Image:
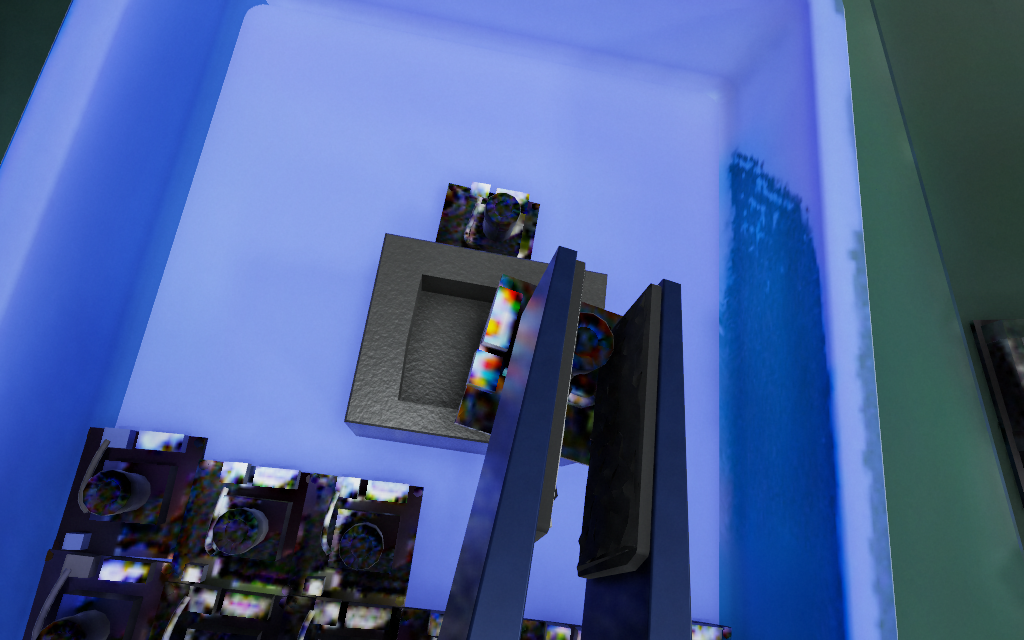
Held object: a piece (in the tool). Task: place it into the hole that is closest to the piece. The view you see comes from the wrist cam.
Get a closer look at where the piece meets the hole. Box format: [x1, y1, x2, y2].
[240, 30, 720, 510]
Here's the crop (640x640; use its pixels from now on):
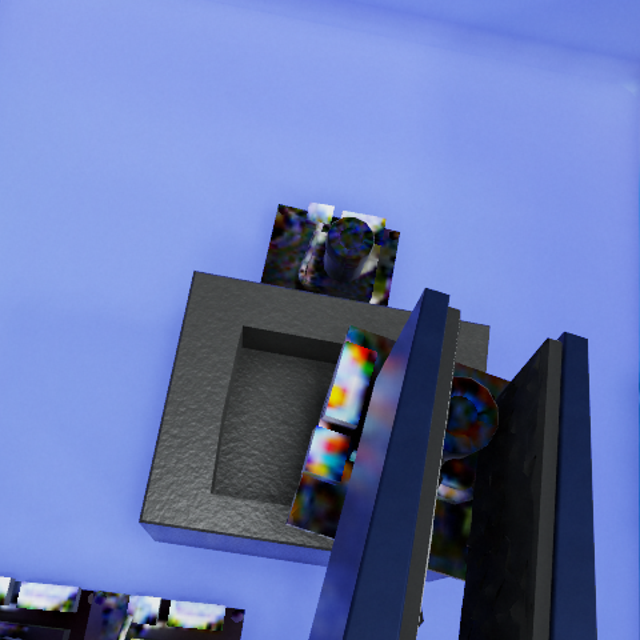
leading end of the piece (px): (415, 456)
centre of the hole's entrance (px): (312, 421)
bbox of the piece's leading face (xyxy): [285, 329, 532, 588]
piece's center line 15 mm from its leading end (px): (438, 443)
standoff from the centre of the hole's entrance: 37 mm
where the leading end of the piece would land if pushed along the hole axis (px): (379, 490)
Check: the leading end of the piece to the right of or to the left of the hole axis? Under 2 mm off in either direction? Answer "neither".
right
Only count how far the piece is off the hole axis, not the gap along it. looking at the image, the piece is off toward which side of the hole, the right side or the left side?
the right side
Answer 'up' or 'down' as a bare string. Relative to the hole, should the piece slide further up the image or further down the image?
up
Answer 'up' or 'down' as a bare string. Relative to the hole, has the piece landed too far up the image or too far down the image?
down
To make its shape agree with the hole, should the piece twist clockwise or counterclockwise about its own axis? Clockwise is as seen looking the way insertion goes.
counterclockwise
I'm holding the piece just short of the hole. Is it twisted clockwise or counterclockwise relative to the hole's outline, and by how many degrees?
Clockwise, 8 degrees.
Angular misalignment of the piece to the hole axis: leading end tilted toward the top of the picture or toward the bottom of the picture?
up
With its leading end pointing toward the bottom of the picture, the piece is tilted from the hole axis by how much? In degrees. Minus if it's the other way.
-4
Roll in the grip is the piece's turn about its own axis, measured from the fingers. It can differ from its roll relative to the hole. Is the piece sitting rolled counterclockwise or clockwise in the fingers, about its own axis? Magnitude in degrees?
3° clockwise
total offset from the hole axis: 22 mm
